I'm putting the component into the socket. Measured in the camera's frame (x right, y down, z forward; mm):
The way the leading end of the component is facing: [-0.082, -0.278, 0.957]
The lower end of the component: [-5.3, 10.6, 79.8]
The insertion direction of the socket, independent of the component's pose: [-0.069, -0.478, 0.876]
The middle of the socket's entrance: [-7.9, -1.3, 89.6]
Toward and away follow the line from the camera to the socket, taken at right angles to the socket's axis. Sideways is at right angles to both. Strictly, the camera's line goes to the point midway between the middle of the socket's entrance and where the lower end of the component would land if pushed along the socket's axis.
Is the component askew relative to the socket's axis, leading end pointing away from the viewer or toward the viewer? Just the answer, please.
Away

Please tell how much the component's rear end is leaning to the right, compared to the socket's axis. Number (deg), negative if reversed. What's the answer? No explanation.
0

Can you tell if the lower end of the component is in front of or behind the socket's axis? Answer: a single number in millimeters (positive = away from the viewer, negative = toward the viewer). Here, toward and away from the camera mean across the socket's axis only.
5.6

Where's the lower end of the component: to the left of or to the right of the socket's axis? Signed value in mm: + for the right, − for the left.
1.8
